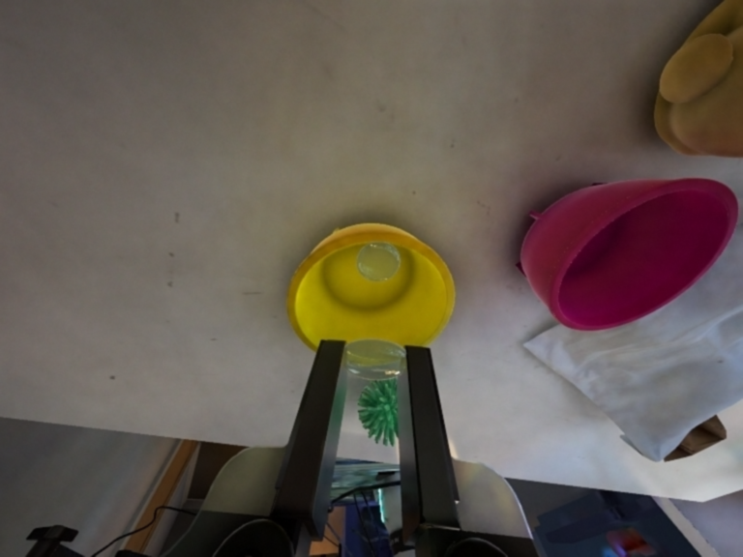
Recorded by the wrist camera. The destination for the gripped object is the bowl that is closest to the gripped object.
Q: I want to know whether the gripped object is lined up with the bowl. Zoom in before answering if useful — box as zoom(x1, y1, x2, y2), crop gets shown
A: zoom(270, 120, 590, 440)
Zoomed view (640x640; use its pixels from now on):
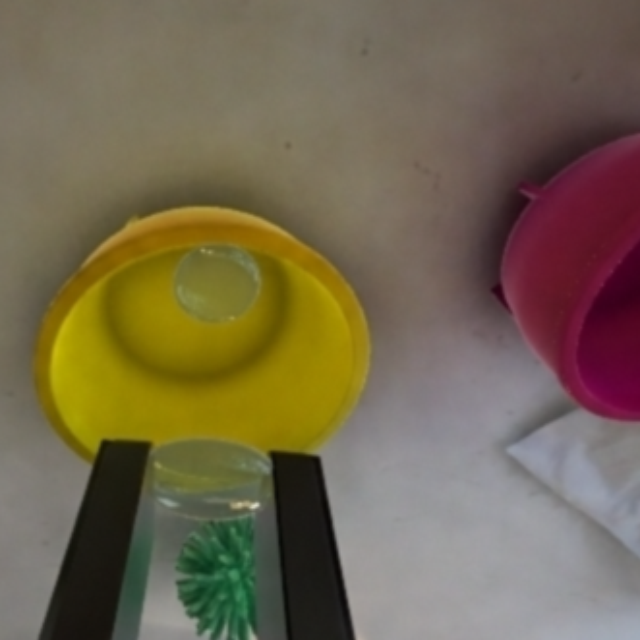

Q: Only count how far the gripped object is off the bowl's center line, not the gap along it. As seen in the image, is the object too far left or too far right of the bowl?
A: Too far left

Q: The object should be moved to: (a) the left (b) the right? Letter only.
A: b

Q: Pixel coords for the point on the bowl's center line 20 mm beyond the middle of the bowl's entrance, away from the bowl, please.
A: (217, 476)

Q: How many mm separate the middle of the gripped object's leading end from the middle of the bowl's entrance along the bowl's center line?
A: 15.0 mm

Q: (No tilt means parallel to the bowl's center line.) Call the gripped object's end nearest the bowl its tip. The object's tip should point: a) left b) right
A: a

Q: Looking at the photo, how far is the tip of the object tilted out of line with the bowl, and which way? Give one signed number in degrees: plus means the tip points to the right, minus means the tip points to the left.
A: 10°

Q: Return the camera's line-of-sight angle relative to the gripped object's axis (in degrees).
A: 68 deg

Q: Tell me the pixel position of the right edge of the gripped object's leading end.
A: (276, 462)

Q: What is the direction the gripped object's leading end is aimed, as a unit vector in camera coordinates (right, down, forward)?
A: [0.07, -0.77, 0.63]

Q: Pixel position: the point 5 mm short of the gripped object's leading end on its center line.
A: (208, 492)

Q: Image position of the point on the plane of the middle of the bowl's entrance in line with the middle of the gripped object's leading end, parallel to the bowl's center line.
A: (202, 394)

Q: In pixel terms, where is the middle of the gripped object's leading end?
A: (210, 459)

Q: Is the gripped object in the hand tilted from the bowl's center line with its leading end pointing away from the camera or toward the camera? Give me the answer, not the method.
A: toward

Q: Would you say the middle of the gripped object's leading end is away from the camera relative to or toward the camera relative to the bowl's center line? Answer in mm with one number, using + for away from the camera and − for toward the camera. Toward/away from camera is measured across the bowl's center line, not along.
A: 2.1

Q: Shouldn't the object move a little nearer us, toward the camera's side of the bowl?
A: Yes

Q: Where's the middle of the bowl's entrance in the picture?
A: (205, 384)

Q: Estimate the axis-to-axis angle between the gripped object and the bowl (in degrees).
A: 21 deg
